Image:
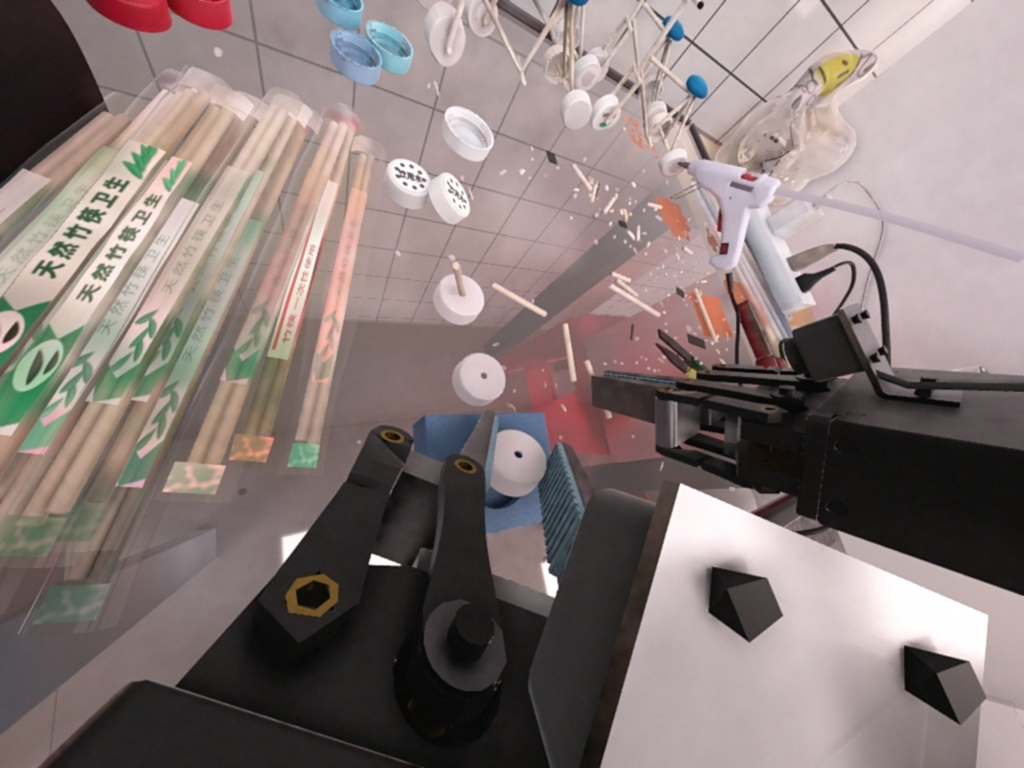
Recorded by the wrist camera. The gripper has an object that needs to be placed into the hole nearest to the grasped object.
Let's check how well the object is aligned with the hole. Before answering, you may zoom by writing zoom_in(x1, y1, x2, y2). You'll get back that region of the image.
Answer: zoom_in(430, 410, 560, 540)
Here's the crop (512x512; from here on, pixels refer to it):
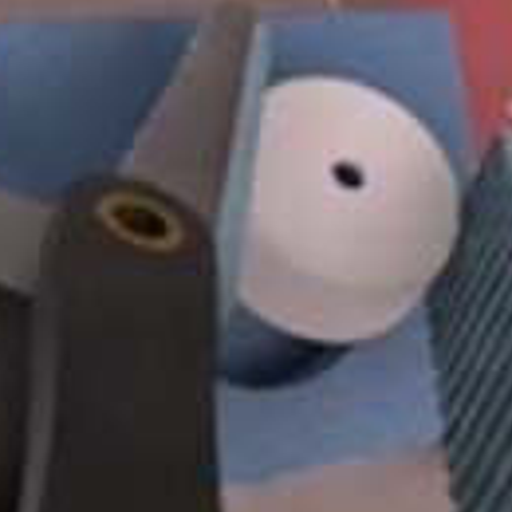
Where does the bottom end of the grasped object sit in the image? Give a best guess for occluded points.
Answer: (315, 225)
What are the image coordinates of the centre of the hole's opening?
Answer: (267, 242)
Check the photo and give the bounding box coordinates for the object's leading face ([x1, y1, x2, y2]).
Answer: [197, 122, 427, 341]
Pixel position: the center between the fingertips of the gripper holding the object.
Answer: (351, 162)
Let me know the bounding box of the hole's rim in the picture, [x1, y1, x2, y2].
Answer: [138, 105, 385, 390]
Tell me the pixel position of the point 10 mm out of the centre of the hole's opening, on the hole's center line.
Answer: (305, 234)
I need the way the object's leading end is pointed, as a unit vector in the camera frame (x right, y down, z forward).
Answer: [-0.36, 0.69, 0.63]
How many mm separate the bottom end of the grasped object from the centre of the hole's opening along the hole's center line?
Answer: 6.6 mm
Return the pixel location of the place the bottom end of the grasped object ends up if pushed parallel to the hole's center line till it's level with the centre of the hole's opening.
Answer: (290, 230)
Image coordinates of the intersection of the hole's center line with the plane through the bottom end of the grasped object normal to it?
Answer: (292, 237)
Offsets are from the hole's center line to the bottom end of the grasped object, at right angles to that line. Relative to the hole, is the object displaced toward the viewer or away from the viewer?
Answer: Away from the viewer
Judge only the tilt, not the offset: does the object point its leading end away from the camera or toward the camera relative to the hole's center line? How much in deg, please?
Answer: 0°
